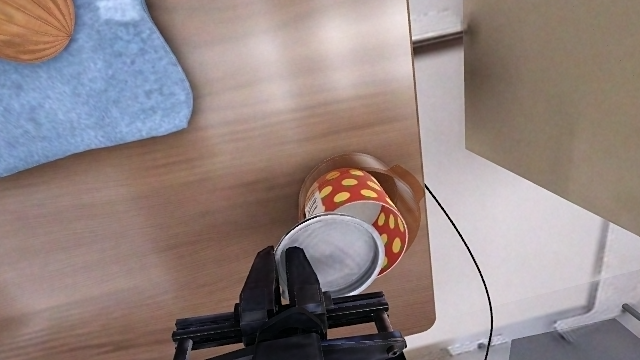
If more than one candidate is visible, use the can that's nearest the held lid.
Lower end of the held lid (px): [327, 252]
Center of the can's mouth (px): [360, 243]
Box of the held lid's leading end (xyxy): [279, 211, 374, 287]
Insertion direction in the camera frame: [-0.12, -0.39, 0.91]
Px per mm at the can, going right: 1.6
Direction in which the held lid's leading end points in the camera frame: [-0.15, -0.46, 0.87]
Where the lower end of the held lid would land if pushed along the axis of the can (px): [326, 247]

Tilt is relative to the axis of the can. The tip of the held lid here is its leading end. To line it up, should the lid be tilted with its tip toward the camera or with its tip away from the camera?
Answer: Tilt it 5° with its tip away from the camera.

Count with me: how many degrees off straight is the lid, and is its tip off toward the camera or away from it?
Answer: 5 degrees, toward the camera.
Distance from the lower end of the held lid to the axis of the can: 21.7 mm
